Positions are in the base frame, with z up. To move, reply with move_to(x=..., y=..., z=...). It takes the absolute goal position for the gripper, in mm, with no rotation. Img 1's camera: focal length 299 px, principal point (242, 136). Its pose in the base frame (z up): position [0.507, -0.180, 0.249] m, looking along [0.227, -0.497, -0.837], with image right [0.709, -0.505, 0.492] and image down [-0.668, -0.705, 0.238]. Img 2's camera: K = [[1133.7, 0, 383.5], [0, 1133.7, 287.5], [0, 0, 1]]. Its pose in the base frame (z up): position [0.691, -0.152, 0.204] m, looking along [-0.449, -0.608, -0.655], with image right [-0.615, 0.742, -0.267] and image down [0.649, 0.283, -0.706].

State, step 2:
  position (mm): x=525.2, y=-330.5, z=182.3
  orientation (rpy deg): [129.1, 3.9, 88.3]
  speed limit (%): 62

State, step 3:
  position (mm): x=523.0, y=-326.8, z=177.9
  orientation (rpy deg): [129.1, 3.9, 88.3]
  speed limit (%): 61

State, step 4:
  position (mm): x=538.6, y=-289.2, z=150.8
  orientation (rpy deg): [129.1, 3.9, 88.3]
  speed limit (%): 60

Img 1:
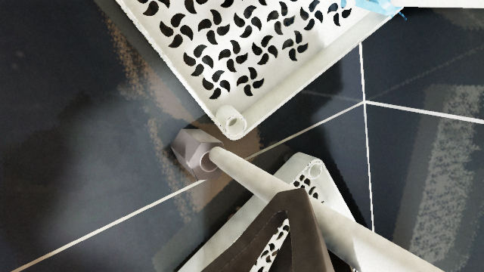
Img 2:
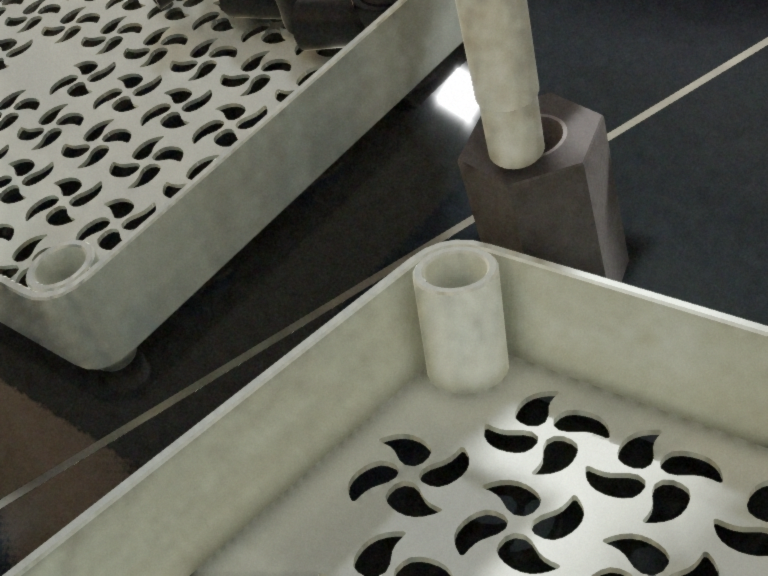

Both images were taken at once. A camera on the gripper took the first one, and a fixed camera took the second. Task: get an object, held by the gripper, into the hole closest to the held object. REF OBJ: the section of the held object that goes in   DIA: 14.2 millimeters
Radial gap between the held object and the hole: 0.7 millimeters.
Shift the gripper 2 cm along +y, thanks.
move_to(x=538.6, y=-269.2, z=150.8)
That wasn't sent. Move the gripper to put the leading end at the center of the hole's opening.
move_to(x=531.7, y=-290.6, z=150.0)
